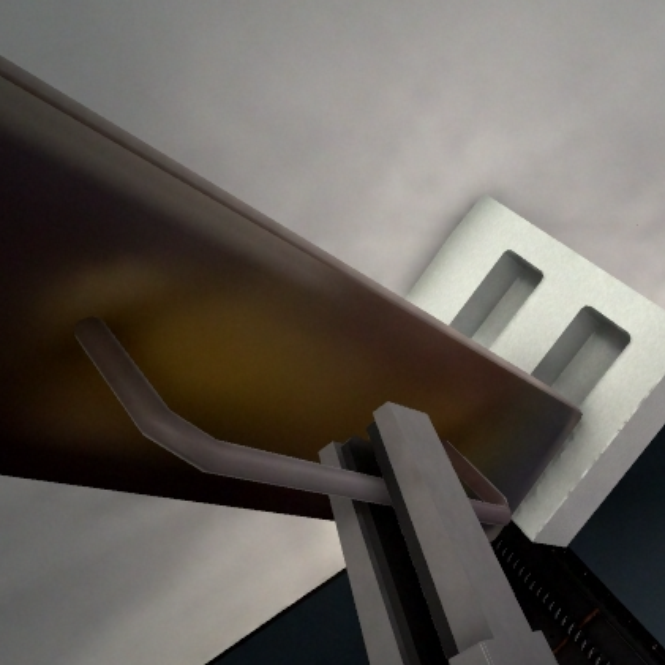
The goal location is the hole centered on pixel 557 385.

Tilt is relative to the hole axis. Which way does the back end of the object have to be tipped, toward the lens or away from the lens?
Away from the lens

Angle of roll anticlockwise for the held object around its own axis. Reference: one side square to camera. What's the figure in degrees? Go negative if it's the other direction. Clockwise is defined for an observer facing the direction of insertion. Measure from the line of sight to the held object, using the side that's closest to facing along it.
-19.4

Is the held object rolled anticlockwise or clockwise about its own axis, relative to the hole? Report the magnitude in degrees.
3.3° anticlockwise

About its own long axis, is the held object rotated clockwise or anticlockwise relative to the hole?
anticlockwise
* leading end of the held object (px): [520, 463]
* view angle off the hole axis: 30.0°
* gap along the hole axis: 2.6 mm
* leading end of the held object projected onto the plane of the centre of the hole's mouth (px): [524, 464]
